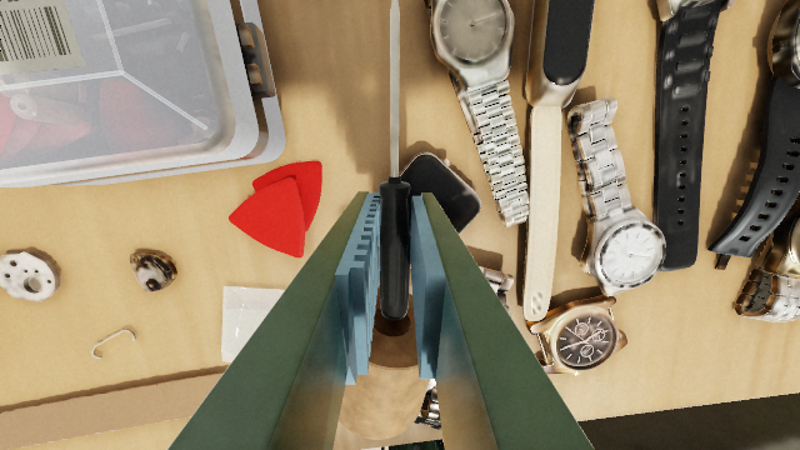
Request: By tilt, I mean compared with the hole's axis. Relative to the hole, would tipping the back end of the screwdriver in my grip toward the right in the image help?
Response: Yes
